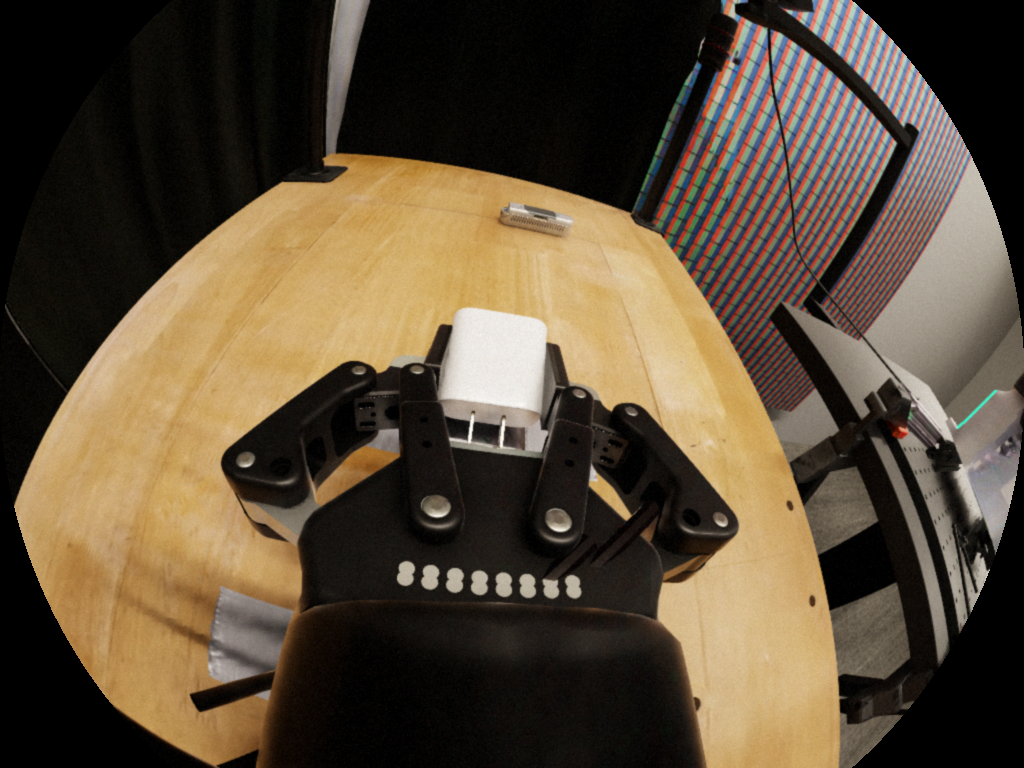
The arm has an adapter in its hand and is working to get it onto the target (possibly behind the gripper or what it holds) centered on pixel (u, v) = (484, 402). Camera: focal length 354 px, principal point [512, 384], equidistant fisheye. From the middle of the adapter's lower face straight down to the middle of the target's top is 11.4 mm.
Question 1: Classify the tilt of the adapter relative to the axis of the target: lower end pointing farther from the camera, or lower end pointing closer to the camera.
Farther
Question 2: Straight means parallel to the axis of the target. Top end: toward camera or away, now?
toward
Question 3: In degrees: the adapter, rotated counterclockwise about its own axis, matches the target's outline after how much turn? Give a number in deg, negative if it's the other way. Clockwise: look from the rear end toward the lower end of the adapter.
1
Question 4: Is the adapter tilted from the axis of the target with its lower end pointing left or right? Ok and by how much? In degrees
0°
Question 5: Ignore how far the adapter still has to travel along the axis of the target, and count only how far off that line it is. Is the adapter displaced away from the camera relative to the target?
Yes
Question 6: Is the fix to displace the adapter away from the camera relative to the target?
No
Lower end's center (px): [490, 381]
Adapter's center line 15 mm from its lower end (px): [494, 368]
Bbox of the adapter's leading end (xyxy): [447, 337, 529, 428]
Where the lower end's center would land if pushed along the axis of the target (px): [486, 396]
